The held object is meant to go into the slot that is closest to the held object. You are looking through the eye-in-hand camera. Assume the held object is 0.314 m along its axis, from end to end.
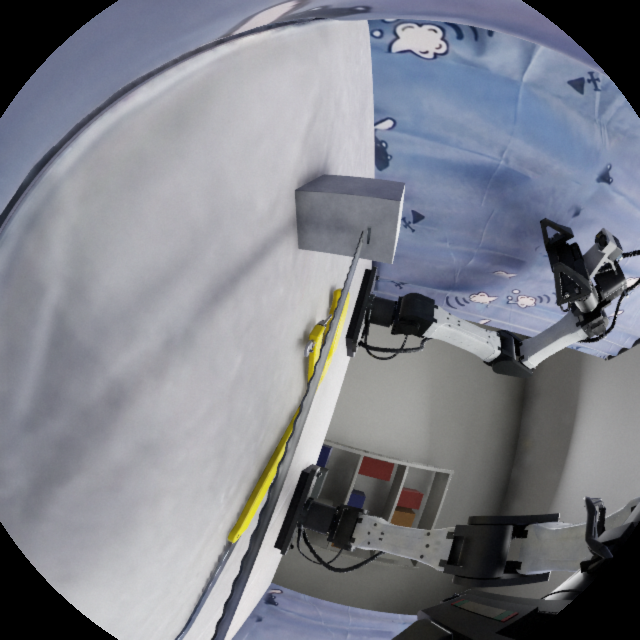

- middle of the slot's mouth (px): (368, 235)
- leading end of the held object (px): (363, 235)
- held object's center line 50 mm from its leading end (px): (350, 277)
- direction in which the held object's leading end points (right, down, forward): [0.27, -0.66, 0.70]
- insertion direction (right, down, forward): [0.33, -0.64, 0.69]
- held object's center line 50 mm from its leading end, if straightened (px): (342, 275)
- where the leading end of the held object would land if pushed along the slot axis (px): (364, 234)
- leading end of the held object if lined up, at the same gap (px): (367, 237)
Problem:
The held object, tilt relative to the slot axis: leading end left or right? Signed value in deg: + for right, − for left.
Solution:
-4
